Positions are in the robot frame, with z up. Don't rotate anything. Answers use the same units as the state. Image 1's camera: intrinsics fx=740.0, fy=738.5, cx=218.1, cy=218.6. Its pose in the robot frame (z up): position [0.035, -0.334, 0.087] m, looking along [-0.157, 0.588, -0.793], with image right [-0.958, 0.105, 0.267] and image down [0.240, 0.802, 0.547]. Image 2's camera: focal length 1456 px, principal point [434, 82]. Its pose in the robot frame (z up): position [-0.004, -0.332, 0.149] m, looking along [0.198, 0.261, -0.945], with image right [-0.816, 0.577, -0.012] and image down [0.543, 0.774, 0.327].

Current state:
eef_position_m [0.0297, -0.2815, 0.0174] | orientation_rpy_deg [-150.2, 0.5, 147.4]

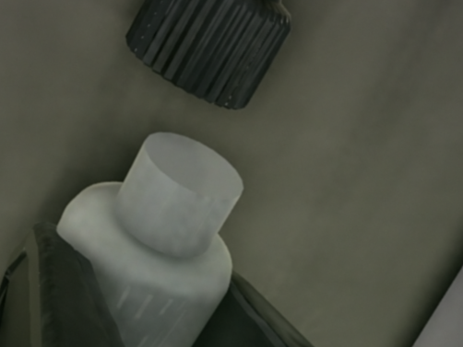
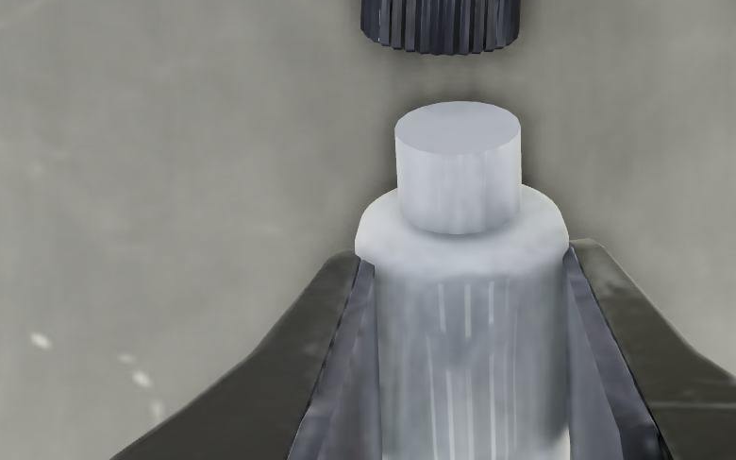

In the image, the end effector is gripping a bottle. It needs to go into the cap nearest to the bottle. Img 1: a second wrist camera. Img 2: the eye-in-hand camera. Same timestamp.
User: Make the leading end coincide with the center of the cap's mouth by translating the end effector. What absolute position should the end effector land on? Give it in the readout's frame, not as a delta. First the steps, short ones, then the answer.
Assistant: Now at [0.0297, -0.2815, 0.0174]
Move by [-0.0021, -0.0061, -0.0097]
x: 0.0297 - 0.0021 = 0.0276
y: -0.2815 - 0.0061 = -0.2876
z: 0.0174 - 0.0097 = 0.0077
Answer: [0.0276, -0.2876, 0.0077]
